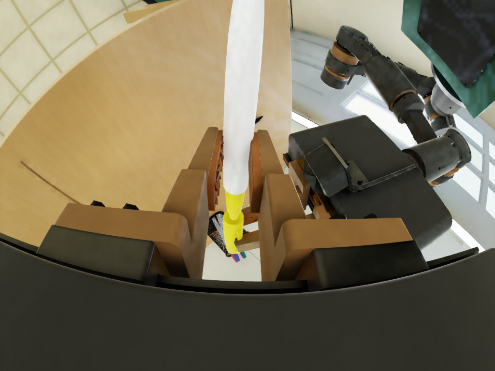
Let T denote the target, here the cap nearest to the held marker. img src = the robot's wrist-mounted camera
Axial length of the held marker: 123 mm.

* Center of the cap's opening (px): x=233, y=216
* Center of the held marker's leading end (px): x=233, y=221
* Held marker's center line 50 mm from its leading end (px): x=236, y=166
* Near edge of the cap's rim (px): x=233, y=224
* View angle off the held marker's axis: 29.4°
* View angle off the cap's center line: 32.0°
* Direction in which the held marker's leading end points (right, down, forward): [-0.08, 0.63, 0.78]
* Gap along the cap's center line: 0.2 mm
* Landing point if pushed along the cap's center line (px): x=233, y=221
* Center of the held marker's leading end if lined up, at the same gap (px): x=233, y=216
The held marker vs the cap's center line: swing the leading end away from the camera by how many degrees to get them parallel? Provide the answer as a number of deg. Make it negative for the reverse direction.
-1.4
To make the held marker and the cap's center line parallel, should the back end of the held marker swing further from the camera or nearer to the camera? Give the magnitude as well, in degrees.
Further, 1.4°
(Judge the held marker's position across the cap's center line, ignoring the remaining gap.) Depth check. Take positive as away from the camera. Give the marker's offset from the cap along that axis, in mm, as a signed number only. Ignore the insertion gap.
-3.7
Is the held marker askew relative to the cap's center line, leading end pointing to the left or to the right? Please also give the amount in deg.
Left, 0.7°
